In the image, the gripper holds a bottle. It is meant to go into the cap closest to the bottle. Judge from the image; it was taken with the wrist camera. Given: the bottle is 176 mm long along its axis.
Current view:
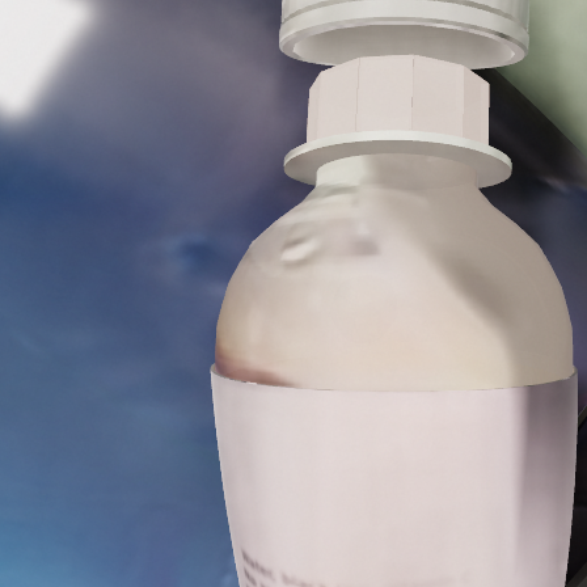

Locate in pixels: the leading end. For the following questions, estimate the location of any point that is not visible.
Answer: (400, 91)

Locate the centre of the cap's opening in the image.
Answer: (404, 50)

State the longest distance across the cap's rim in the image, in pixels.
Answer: 220 px

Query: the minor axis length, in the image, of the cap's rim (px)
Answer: 44 px

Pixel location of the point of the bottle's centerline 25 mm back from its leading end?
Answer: (396, 217)

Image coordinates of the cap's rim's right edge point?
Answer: (513, 58)

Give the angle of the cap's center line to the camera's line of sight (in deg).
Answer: 78 degrees

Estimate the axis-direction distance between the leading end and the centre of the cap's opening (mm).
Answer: 5.3 mm

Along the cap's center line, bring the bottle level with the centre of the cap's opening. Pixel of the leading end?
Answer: (401, 65)

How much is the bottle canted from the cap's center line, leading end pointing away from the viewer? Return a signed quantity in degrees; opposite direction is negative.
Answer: 15

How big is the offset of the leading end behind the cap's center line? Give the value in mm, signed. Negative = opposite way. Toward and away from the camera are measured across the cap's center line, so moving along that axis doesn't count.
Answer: 14.2

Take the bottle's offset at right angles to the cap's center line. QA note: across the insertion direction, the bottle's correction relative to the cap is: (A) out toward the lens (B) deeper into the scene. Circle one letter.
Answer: A

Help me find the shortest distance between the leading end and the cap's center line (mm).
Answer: 14.2 mm

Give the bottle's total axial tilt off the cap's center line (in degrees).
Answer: 15 degrees
